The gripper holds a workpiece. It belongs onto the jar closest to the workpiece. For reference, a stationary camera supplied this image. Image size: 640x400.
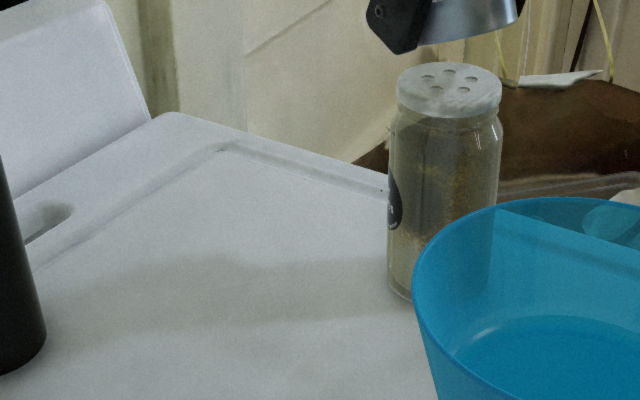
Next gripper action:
Swing the workpiece's rear end 14 degrees right and 15 degrees toward the camera, pivoting on its bottom. Move the workpiece 1.1 mm left and 1.9 mm toward the camera. Then guide it straight on.
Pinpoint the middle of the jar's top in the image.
(449, 81)
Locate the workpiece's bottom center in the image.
(455, 33)
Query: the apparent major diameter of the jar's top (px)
105 px
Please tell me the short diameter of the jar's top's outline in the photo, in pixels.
43 px
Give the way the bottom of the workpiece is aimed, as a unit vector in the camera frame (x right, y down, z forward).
[0.21, 0.95, 0.25]
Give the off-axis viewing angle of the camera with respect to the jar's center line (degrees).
66 degrees
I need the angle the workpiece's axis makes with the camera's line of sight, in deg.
84 degrees
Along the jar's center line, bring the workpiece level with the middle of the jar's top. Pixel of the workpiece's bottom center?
(452, 79)
